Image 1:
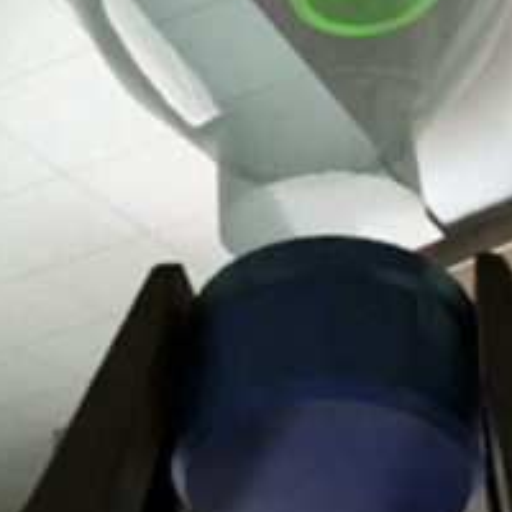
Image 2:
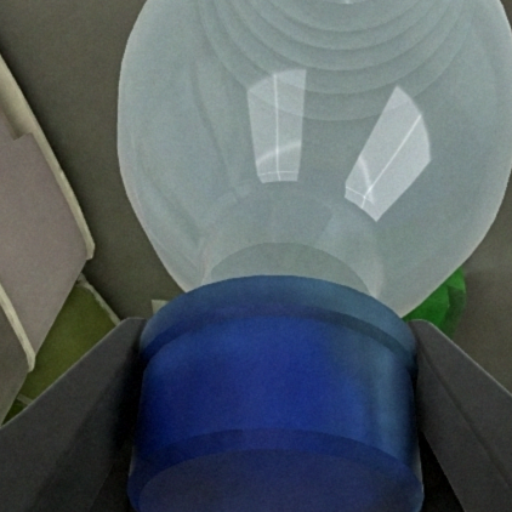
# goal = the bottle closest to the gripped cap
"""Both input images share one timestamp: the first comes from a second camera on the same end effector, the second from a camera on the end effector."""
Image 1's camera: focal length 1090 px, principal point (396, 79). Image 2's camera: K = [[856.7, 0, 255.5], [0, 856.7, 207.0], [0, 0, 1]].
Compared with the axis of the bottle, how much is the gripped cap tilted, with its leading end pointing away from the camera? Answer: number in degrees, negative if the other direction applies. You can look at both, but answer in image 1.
17
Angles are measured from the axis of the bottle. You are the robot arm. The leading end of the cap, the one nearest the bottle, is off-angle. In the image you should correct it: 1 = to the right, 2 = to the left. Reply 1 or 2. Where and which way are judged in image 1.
2
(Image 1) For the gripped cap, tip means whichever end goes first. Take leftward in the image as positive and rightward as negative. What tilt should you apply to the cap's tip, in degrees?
6°
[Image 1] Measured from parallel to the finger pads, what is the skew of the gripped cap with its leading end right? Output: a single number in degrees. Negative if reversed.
-1
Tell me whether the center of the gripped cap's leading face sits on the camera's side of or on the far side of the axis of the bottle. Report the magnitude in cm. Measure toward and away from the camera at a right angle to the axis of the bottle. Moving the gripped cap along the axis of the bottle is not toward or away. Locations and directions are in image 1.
0.35 cm to the far side
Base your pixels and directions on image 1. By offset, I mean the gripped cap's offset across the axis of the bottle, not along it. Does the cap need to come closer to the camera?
Yes.
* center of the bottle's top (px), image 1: (323, 227)
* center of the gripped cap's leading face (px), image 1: (334, 340)
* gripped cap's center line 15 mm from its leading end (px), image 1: (330, 448)
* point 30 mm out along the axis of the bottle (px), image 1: (344, 469)
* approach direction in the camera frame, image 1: [-0.12, -0.80, 0.59]
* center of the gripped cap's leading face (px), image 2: (277, 360)
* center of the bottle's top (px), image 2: (285, 319)
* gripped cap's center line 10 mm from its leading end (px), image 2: (275, 431)
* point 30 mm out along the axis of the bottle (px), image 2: (261, 479)
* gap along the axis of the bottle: 1.35 cm
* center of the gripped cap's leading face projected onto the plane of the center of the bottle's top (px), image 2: (286, 299)
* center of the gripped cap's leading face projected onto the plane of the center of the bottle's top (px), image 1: (325, 240)
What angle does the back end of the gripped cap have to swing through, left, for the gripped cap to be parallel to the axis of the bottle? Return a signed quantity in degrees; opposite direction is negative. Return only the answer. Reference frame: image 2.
6
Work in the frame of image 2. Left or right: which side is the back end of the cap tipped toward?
Right
